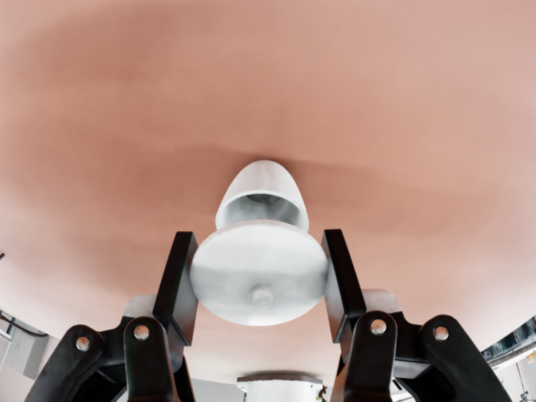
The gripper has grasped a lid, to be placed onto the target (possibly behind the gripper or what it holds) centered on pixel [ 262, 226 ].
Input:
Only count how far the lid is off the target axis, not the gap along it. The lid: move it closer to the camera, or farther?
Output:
Farther
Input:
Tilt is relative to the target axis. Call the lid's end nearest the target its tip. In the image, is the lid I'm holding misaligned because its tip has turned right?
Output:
No
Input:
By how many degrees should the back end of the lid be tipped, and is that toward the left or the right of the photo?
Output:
3°, toward the left.
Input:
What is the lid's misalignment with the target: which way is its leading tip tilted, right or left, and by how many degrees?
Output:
Left, 3 degrees
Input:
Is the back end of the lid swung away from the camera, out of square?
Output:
No
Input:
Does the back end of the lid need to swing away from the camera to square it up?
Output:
Yes
